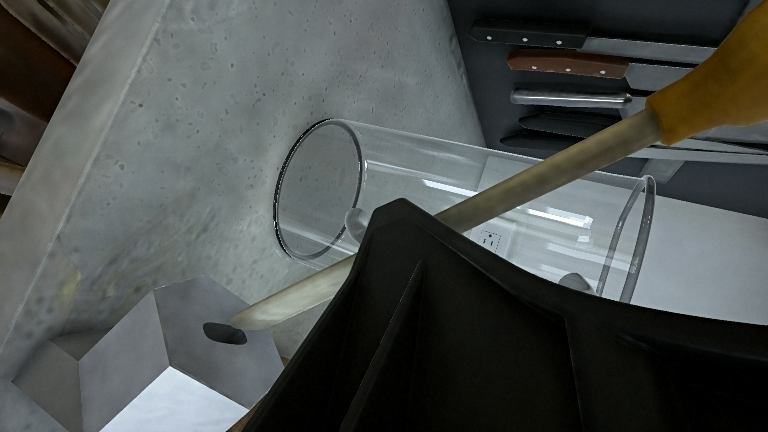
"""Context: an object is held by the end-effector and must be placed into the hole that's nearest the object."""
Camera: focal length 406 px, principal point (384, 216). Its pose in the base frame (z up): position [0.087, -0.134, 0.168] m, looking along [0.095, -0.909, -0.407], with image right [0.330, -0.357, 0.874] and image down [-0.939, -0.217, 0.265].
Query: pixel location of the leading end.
(245, 323)
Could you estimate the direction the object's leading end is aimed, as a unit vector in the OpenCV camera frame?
[-0.78, 0.43, 0.46]
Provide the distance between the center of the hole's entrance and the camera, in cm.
17.6 cm
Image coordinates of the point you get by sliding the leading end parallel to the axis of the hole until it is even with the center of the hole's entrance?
(232, 335)
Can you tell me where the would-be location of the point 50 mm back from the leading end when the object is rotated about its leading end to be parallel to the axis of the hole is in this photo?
(337, 240)
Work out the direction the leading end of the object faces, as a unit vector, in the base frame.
[-0.61, -0.23, -0.76]
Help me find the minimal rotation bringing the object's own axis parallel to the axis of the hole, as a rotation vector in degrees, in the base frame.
[7, 19, -12]
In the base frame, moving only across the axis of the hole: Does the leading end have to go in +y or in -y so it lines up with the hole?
+y
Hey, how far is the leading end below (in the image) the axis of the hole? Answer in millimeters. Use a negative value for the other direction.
2.4
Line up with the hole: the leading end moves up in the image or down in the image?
Up
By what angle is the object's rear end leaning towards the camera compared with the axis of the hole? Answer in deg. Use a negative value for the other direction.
21
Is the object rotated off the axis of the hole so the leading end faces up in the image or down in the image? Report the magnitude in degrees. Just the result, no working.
Up, 11°
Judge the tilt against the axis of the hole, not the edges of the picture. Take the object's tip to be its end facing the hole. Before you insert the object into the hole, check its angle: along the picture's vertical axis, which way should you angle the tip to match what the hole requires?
Down
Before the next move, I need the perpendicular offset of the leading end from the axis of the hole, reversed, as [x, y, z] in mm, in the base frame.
[0.6, 3.1, -1.0]
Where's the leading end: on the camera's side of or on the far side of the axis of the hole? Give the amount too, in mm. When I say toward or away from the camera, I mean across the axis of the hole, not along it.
Far side, 2.3 mm
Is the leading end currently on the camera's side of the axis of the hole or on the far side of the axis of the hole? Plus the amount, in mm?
Far side, 2.3 mm
